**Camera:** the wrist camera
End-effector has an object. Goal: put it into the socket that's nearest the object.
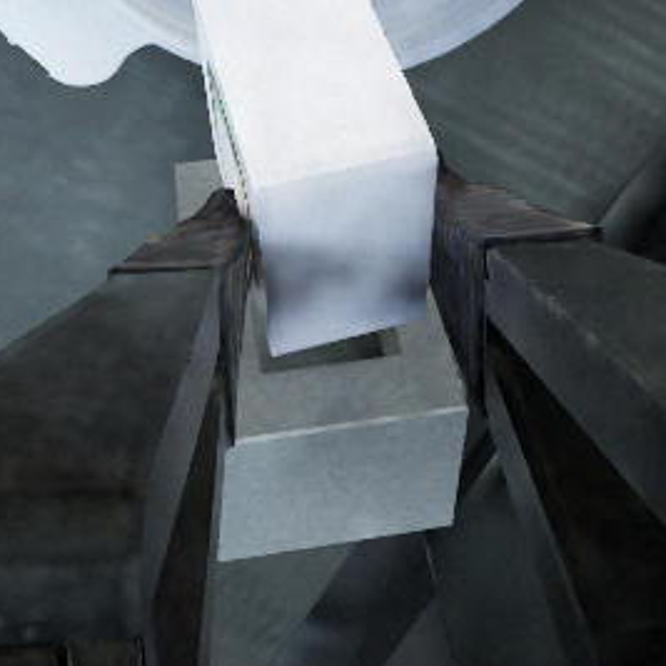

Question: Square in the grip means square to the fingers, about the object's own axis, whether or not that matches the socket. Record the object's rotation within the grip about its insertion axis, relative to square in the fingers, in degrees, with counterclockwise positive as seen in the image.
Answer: +10.7°
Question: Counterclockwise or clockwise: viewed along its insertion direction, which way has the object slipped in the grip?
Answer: It has slipped counterclockwise in the grip.
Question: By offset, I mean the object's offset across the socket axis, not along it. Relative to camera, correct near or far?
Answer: Far
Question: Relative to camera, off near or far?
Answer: Near
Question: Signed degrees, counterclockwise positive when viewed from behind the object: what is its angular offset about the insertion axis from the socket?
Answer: +6.1
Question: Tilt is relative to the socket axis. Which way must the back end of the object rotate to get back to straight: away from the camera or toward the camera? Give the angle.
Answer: Away from the camera, 3.3°
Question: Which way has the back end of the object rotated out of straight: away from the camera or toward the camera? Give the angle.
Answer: Toward the camera, 3.3°
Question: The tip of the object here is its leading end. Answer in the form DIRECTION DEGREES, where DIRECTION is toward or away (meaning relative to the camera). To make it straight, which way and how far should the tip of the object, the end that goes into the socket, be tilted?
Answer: toward 3.3
